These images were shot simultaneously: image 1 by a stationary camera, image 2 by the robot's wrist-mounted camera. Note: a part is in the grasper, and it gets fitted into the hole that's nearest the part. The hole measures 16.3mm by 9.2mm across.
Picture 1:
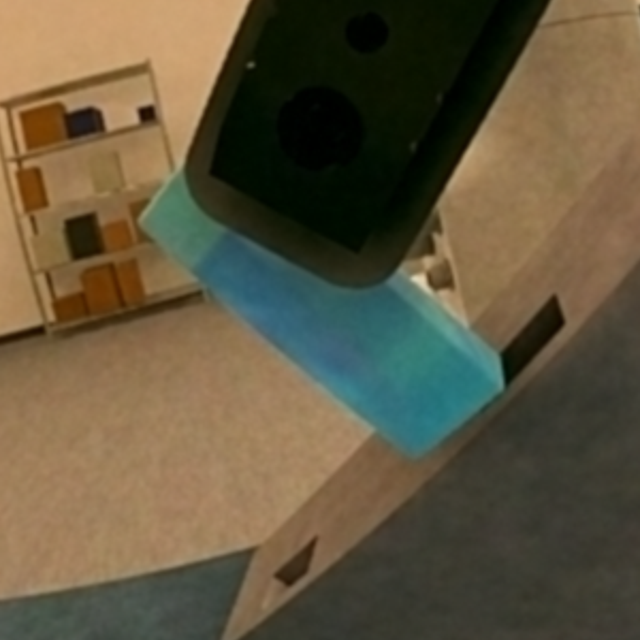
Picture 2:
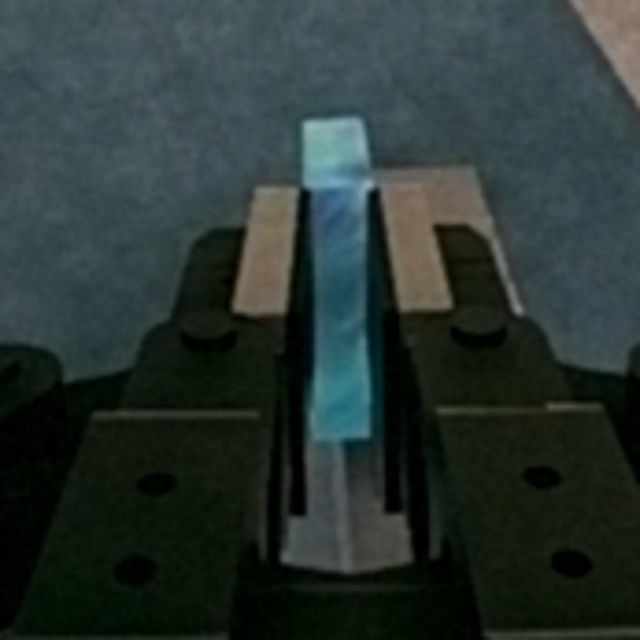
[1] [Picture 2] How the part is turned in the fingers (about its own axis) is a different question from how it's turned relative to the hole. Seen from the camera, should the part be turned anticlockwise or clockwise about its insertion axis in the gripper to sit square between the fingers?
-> Clockwise
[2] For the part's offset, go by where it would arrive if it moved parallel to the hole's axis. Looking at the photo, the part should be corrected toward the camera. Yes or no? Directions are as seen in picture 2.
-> Yes
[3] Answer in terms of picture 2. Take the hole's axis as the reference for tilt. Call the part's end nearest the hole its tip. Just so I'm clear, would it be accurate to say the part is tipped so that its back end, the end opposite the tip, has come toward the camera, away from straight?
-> Yes
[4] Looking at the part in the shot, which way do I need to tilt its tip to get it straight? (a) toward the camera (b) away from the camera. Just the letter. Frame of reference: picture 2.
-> a
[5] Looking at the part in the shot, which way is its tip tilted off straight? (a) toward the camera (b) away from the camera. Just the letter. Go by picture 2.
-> b
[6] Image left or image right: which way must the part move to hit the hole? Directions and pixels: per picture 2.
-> Image right
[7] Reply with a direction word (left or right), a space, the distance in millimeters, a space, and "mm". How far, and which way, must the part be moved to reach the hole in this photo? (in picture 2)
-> right 9 mm
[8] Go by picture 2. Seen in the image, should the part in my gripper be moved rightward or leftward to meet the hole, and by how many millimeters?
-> Rightward, 9 mm
